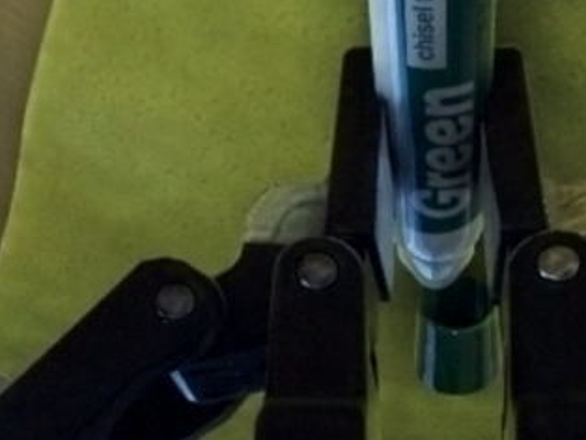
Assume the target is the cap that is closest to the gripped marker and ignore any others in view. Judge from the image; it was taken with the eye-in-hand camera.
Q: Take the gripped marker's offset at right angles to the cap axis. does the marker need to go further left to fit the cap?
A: no
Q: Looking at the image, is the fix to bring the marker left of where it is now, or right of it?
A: The fix is to bring it right.
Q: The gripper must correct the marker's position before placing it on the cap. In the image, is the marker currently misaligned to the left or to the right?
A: To the left
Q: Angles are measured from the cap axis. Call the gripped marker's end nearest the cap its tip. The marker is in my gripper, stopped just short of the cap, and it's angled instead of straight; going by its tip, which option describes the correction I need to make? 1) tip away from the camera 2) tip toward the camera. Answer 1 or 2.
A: 2
